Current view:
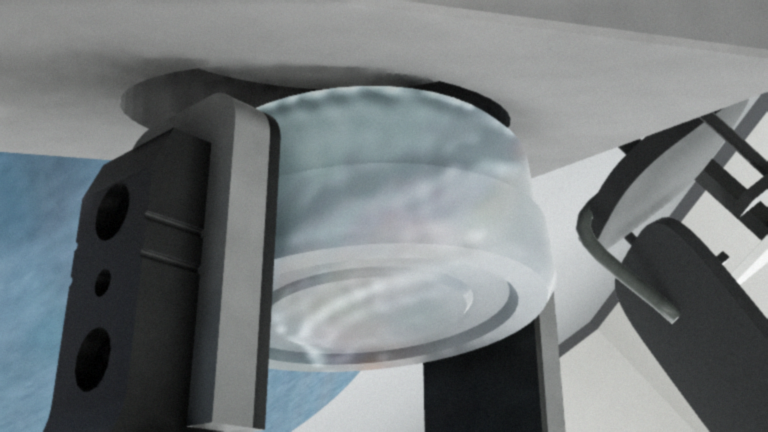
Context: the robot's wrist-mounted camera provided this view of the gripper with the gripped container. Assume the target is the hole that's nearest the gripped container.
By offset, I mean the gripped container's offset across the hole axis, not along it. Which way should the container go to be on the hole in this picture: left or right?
left
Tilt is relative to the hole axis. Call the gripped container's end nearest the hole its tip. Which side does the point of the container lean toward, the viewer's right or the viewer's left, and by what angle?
The viewer's left, 5°
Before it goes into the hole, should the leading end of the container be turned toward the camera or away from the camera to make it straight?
toward
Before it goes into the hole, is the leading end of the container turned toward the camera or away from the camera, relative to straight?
away
